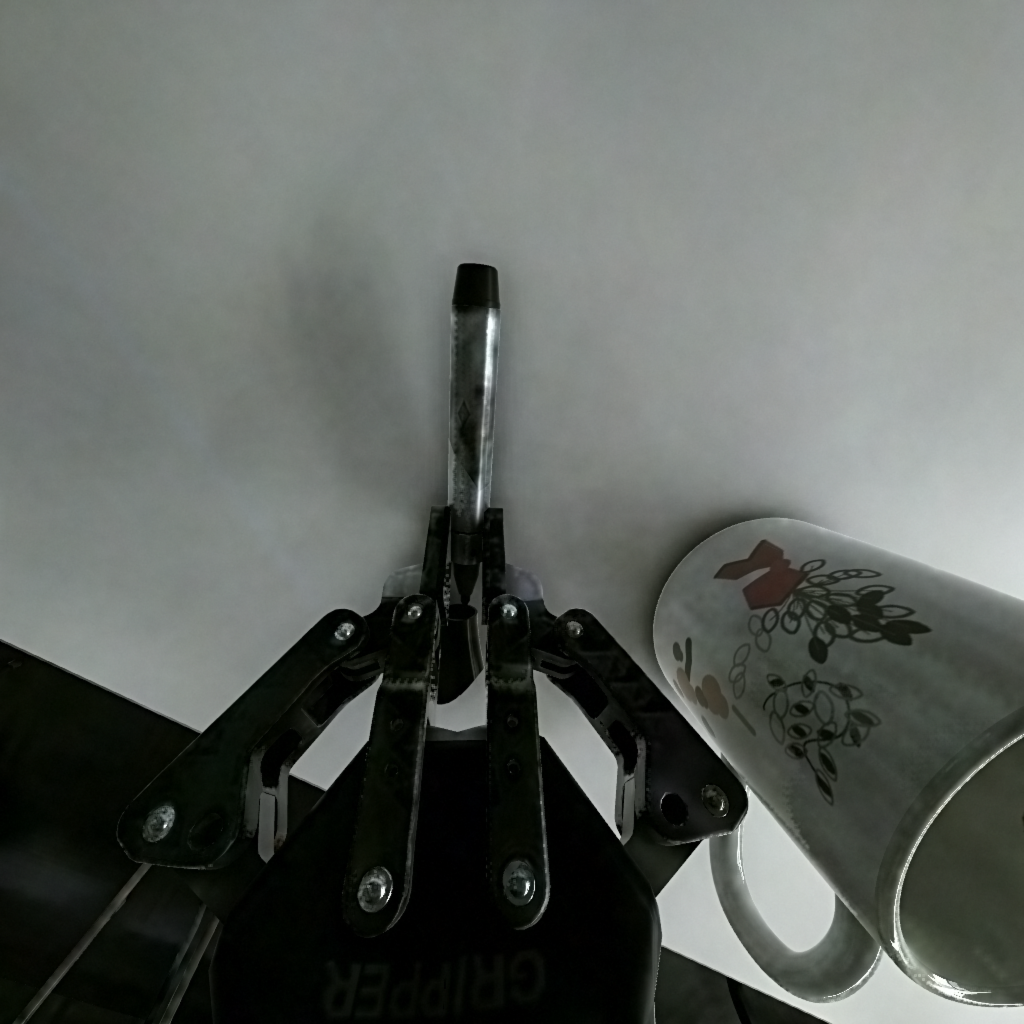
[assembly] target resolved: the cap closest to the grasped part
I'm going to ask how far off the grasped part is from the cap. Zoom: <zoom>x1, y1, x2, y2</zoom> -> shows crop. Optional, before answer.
<zoom>420, 530, 520, 630</zoom>
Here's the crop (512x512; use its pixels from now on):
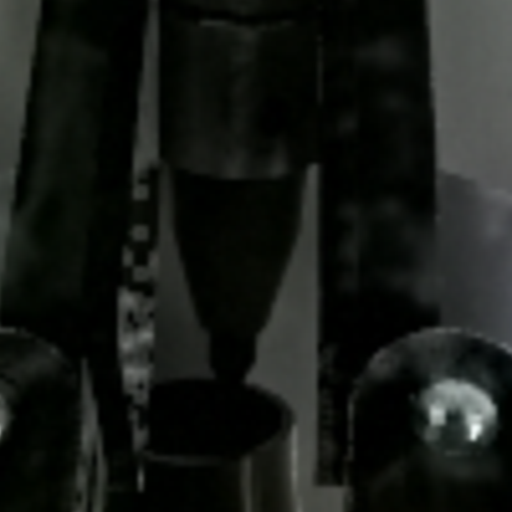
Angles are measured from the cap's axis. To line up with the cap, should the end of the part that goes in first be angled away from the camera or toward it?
toward
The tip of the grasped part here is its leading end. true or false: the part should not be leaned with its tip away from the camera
true
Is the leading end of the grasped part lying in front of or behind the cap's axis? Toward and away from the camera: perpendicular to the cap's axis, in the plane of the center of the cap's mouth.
Behind
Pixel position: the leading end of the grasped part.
[230, 387]
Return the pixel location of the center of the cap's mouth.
[196, 417]
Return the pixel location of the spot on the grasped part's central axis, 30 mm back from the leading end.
[243, 54]
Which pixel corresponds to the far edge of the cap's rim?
[198, 380]
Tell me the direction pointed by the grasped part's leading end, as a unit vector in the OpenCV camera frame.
[-0.08, 0.92, 0.38]
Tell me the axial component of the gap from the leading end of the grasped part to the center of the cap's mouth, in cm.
0.14 cm
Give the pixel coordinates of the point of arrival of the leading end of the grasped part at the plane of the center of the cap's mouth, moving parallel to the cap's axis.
[229, 402]
